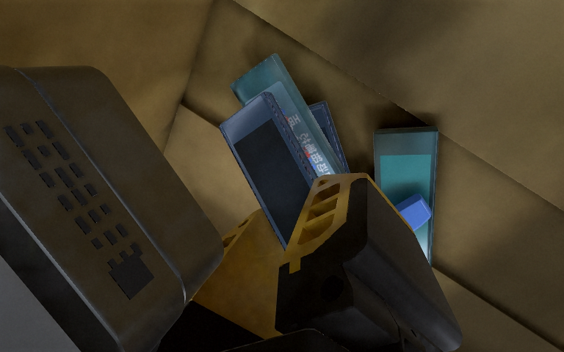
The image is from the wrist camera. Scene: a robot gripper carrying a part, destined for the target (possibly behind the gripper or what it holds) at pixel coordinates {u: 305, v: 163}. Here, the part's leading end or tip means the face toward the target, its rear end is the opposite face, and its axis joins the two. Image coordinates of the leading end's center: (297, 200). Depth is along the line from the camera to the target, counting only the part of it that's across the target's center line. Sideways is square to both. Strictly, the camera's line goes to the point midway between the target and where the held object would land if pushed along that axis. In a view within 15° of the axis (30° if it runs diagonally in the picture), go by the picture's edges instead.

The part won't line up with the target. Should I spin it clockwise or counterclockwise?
Spin it 4° clockwise.

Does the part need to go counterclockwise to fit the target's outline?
No

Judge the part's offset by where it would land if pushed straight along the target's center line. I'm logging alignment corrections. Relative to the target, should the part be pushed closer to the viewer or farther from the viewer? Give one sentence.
It should be pushed closer to the viewer.

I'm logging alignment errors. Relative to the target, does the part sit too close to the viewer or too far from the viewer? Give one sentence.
It sits too far from the viewer.

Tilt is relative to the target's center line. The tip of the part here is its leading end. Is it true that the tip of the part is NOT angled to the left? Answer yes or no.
yes

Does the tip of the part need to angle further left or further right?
Further left

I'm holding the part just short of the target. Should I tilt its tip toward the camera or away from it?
Toward the camera.

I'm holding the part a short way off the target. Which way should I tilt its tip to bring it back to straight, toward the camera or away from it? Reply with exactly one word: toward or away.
toward

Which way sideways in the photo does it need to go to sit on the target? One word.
left
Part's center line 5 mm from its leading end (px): (293, 202)
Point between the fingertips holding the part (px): (295, 200)
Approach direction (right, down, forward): [0.32, -0.46, 0.83]
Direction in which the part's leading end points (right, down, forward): [0.42, -0.17, 0.89]
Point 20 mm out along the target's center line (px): (294, 181)
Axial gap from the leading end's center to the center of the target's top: 28.7 mm
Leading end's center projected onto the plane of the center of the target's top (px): (311, 172)
